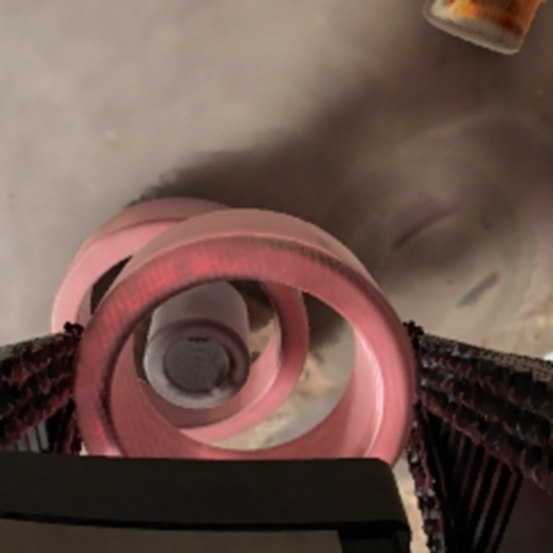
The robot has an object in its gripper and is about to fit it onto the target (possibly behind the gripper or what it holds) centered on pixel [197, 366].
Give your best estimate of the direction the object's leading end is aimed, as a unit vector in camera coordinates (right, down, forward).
[-0.03, -0.29, 0.96]
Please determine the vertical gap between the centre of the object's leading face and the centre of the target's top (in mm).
10 mm
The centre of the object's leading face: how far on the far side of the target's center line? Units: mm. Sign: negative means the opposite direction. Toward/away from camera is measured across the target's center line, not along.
-10
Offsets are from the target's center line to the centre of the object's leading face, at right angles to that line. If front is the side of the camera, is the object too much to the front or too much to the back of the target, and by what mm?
Too much to the front, 10 mm.
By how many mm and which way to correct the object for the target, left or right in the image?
12 mm left
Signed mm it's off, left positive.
-12 mm
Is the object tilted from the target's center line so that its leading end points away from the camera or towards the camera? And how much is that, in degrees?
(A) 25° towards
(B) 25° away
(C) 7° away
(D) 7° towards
C
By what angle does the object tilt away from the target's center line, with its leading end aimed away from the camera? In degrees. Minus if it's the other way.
7
